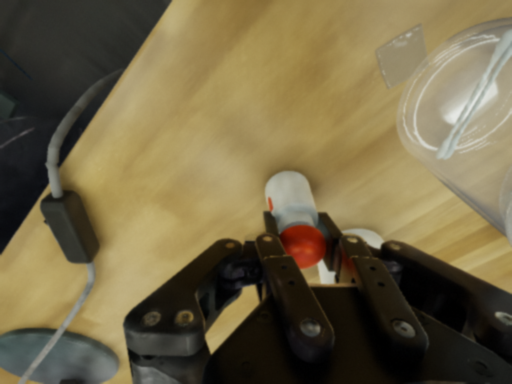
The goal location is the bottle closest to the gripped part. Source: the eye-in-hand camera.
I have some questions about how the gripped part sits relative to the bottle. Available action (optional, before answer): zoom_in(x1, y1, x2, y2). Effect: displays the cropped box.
zoom_in(240, 210, 340, 310)
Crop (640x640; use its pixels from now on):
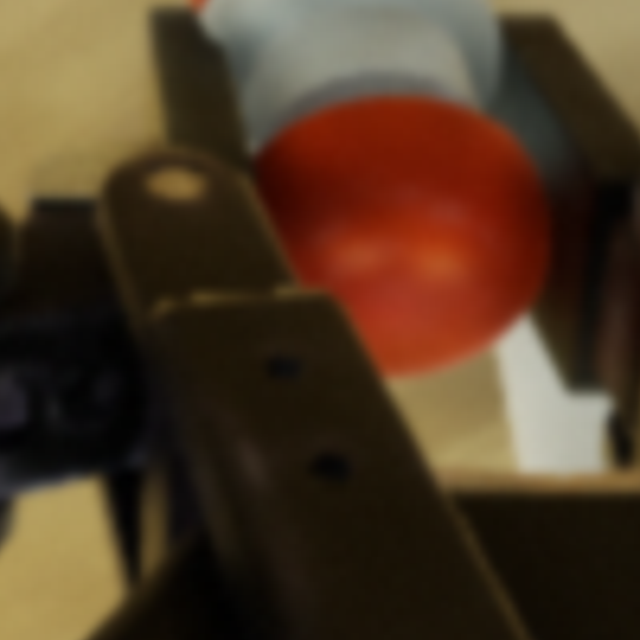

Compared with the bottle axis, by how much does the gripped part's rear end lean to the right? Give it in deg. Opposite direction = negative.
-1

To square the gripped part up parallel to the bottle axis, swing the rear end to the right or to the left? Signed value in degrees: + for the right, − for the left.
+1

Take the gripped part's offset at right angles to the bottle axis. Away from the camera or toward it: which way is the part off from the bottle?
away

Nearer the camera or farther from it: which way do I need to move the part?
Nearer the camera.

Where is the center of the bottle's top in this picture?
(371, 158)

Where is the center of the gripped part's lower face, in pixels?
(380, 212)

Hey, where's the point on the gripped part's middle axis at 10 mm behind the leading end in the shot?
(399, 293)

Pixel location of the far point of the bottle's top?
(390, 238)

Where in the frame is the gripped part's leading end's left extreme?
(226, 244)

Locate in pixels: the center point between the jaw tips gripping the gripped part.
(344, 92)

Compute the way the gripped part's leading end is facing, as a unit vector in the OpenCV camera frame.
[-0.02, -0.55, 0.84]

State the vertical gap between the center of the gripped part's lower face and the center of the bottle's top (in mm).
4.0 mm

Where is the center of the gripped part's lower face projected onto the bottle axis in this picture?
(378, 188)

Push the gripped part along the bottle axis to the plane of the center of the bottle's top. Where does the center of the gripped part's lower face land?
(373, 182)
